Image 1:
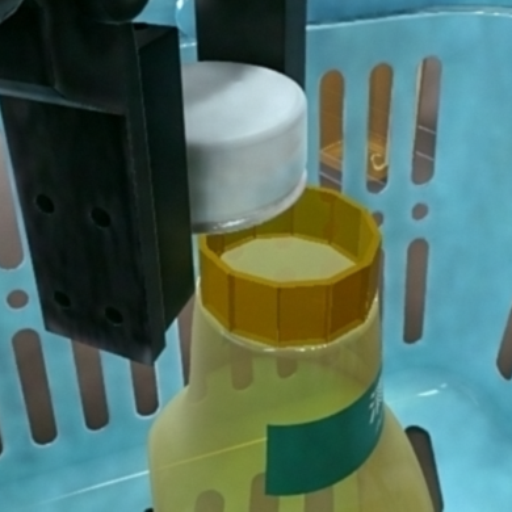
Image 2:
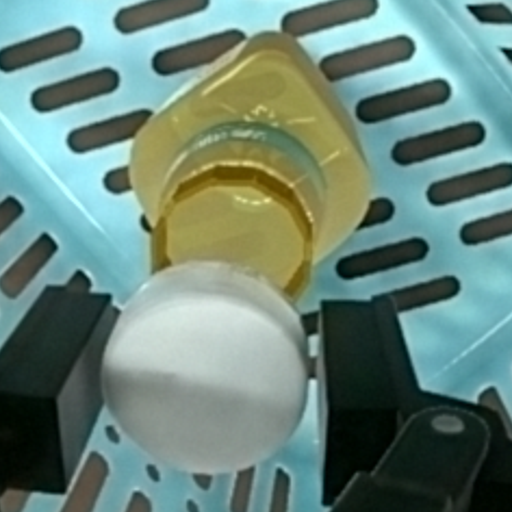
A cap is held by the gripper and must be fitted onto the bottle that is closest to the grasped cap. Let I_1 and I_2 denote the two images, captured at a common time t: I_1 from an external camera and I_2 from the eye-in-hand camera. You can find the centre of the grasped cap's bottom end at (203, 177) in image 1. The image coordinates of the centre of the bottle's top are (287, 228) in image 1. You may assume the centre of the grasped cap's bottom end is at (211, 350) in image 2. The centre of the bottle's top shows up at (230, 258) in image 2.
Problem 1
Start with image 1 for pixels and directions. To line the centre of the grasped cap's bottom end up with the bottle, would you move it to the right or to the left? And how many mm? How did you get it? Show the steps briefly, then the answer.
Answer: Leading end at (203, 177), bottle at (287, 228)
Gap along the axis ≈ 5.0 mm
Pushed straight on, it lands at (204, 199)
Its miss has a component of 82.1 px to the left
Scale that way ≈ 5.35 px/mm
Offset = 82.1 / 5.35 = 15.3 mm
Answer: 15.3 mm right

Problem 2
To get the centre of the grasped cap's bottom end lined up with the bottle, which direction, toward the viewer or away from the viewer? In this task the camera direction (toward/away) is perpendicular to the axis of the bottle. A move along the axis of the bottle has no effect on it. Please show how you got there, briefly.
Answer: Image 1: leading end at (203, 177), bottle at (287, 228)
Image 2: leading end at (211, 350), bottle at (230, 258)
Let g be the gap along the axis, d the offset away from image 1's camera, and s the offset to the right in image 1
s ≈ -15.4 mm
In image 1 it looks 9.0 mm out along the axis: 0.83 g + 0.56 d + 0.04 s = 9.0
In image 2 it looks 0.7 mm across the axis (right is positive): -0.82 d - 0.57 s = 0.7
Solving: g = 4.9 mm, d = 9.9 mm
Answer: toward
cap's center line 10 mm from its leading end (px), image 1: (201, 130)
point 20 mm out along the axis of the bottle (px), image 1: (289, 127)
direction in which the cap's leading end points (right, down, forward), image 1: [0.04, 0.90, 0.44]
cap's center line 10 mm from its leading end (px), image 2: (206, 373)
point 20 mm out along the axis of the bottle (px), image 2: (221, 295)
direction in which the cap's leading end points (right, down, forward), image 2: [0.04, -0.21, 0.98]
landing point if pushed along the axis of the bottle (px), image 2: (214, 340)
